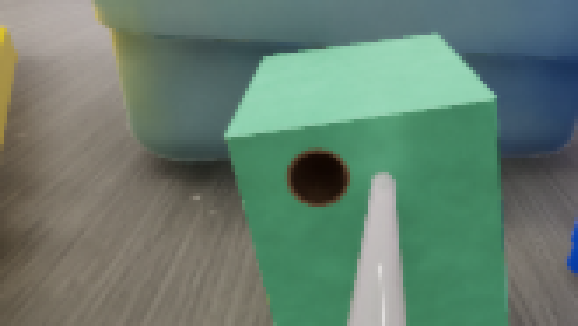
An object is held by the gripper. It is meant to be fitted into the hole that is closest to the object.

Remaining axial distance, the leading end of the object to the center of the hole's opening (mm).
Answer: 0.9 mm

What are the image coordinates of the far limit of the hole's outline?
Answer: (321, 203)

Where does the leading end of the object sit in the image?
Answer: (383, 182)

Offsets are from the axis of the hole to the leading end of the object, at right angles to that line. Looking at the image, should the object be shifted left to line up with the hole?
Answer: Yes

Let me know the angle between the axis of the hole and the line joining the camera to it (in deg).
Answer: 23 degrees

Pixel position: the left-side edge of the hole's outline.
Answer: (290, 180)

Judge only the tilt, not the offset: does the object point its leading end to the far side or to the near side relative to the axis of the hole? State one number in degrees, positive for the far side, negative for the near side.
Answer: -3

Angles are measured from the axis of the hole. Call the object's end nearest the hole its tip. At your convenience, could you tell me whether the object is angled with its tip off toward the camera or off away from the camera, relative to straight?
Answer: Toward

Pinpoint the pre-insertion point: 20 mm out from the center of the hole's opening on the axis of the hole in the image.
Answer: (315, 250)

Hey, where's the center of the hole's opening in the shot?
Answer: (318, 178)

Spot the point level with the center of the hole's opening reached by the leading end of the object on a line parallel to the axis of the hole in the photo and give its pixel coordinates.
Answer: (382, 180)

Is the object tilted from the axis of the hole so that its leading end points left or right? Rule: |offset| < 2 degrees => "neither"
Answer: Right

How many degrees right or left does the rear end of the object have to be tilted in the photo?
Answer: 6° right.
